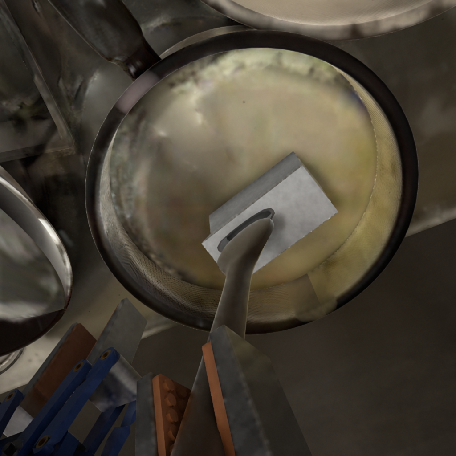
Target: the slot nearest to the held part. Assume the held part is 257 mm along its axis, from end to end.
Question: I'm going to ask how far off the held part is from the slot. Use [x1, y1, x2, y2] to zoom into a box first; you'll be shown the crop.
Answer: [170, 180, 300, 310]
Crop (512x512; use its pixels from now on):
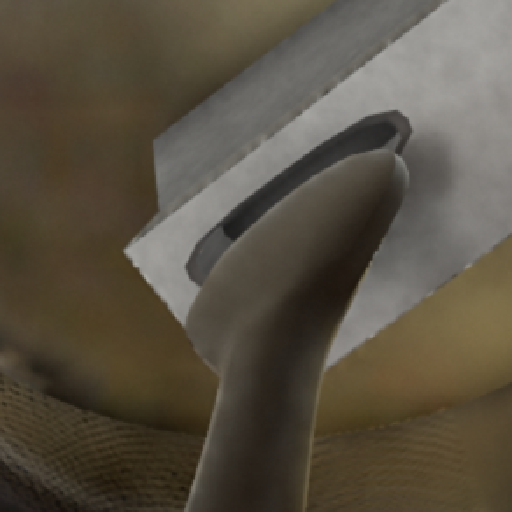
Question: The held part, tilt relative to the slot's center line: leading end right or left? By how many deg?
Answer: left, 2 deg
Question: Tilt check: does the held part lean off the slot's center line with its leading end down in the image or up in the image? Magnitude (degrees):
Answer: up, 3 deg
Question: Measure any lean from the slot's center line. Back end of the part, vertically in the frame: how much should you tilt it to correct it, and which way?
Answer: 3°, up
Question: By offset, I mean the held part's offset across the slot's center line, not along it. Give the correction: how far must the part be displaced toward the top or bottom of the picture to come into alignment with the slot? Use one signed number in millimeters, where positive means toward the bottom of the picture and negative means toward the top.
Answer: +1.3 mm
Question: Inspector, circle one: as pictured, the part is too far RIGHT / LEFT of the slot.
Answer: Right
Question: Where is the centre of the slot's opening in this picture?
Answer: [296, 200]
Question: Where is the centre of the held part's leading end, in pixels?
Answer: [306, 197]
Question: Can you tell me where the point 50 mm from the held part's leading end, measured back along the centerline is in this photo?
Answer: [284, 291]
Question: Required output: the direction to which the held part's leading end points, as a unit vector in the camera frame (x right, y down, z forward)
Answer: [0.10, -0.24, 0.97]
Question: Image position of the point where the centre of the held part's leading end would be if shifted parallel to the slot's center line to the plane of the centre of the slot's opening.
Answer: [309, 192]
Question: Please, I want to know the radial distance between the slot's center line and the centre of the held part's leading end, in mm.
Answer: 2.4 mm
